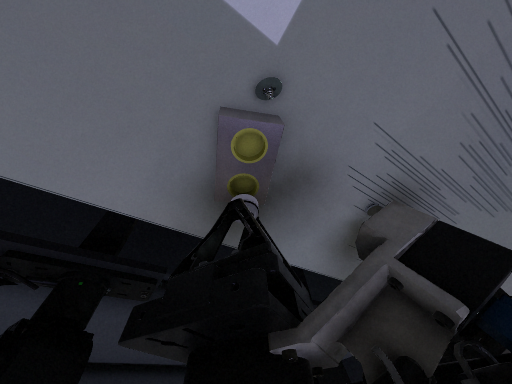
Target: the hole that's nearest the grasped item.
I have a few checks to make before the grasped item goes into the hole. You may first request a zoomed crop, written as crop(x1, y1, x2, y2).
crop(180, 140, 280, 240)
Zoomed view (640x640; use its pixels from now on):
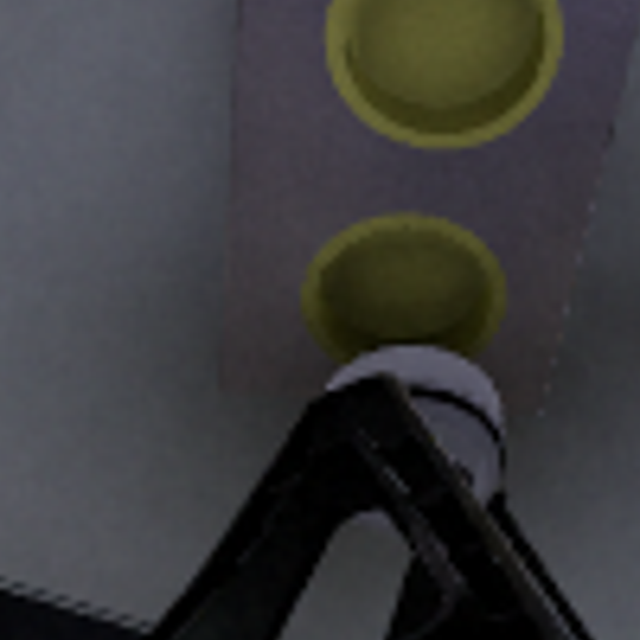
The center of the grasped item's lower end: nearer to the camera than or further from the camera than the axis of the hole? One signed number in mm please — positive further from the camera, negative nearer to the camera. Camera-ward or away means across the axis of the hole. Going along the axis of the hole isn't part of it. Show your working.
Leading end at [410, 414], hole at [404, 302]
Gap along the axis ≈ 20.1 mm
Pushed straight in, it lands at [405, 334]
Its miss has a component of 31.7 px further from the camera
Scale that way ≈ 5.02 px/mm
Offset = 31.7 / 5.02 = 6.3 mm
Answer: 6.3
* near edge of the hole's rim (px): [400, 227]
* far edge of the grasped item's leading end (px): [413, 479]
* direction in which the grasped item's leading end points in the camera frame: [-0.06, -0.61, 0.79]
